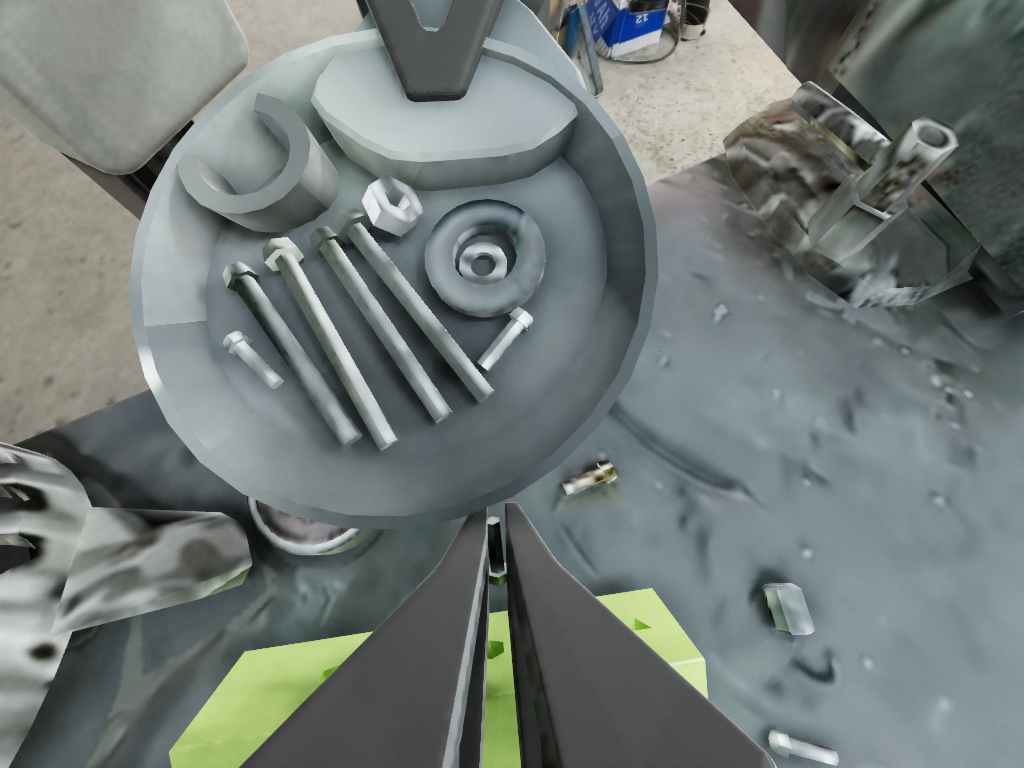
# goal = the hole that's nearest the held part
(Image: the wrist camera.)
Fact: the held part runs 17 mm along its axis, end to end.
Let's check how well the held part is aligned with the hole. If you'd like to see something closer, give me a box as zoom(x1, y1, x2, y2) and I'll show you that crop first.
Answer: zoom(380, 480, 640, 740)
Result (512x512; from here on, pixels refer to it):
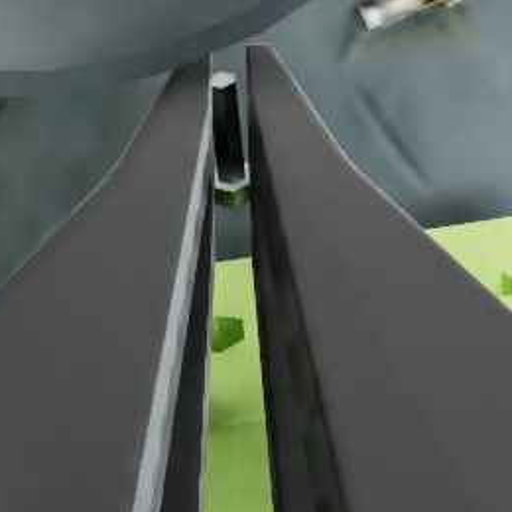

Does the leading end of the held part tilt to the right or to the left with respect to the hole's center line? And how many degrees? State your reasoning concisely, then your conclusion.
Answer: Leading end at x=234, y=195
10 mm back along its center line: x=226, y=126
If it were straight, that would be at x=225, y=120
The difference has a component of 0.0 px to the left
At about 7.91 px/mm, that's 0.0 / 7.91 = 0.0 mm
Its back end leans asin(0.0 / 10) = 0° that way
Answer: 0°

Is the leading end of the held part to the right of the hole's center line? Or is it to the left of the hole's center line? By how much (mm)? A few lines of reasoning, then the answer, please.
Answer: Leading end at x=234, y=195, hole at x=218, y=334
Gap along the axis ≈ 19.3 mm
Pushed straight in, it lands at x=250, y=335
Its miss has a component of 31.4 px to the right
Scale that way ≈ 7.67 px/mm
Offset = 31.4 / 7.67 = 4.1 mm
Answer: 4.1 mm right

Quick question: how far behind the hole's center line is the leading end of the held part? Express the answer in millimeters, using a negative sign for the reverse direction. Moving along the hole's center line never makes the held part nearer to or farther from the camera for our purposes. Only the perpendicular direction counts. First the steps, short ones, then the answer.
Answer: Leading end at x=234, y=195, hole at x=218, y=334
Gap along the axis ≈ 19.3 mm
Pushed straight in, it lands at x=250, y=335
Its miss has a component of 6.8 px toward the viewer
Scale that way ≈ 5.25 px/mm
Offset = 6.8 / 5.25 = 1.3 mm
Answer: -1.3

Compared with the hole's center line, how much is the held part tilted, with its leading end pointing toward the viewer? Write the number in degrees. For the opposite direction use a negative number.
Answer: -8

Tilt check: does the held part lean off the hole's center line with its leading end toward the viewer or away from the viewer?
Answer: away

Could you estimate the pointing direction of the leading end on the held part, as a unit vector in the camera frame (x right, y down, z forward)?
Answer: [0.09, 0.97, 0.23]

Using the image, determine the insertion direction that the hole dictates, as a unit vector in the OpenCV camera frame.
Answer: [0.11, 0.99, 0.09]

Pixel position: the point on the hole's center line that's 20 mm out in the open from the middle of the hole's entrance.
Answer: x=201, y=190

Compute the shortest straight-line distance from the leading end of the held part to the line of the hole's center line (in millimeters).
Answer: 4.3
